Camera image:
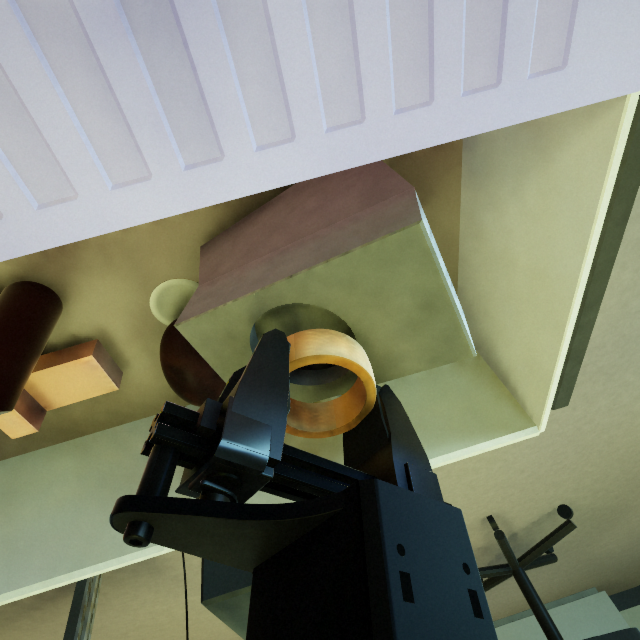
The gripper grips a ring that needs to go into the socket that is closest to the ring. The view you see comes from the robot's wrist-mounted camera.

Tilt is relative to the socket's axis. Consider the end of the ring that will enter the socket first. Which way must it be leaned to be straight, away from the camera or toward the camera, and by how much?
Toward the camera, 6°
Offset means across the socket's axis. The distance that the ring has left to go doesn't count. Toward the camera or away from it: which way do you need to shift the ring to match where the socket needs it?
Toward
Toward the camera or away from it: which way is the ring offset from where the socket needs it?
Away
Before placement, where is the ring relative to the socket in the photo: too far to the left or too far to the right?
It's too far to the right.
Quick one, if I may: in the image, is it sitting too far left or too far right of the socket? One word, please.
right
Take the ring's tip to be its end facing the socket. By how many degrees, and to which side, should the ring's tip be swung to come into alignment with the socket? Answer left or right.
9 degrees, right
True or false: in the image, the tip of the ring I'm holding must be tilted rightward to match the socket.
True
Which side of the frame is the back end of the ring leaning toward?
Right
